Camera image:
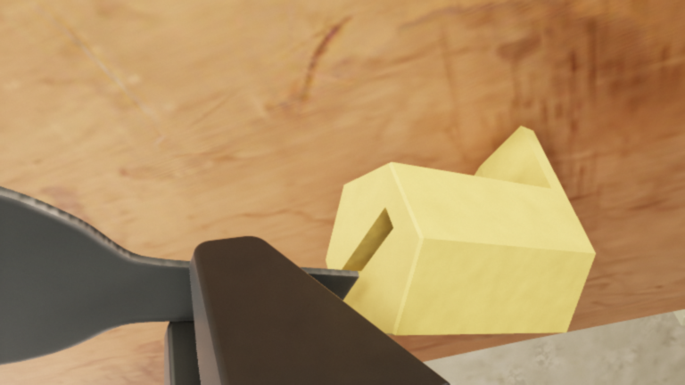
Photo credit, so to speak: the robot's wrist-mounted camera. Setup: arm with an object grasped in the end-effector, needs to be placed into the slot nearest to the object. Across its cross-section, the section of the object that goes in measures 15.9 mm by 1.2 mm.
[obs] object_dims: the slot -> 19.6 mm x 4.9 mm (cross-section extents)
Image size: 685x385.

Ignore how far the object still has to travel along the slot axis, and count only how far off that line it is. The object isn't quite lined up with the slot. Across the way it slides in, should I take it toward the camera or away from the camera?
toward

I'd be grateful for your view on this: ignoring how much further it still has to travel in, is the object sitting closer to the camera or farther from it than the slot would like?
farther

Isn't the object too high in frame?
No

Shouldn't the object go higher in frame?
Yes

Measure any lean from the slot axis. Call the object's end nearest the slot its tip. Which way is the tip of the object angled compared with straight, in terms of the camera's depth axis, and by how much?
Toward the camera, 3.3°

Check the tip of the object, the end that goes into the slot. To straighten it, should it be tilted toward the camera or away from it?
Away from it

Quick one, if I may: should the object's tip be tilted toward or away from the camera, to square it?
Away
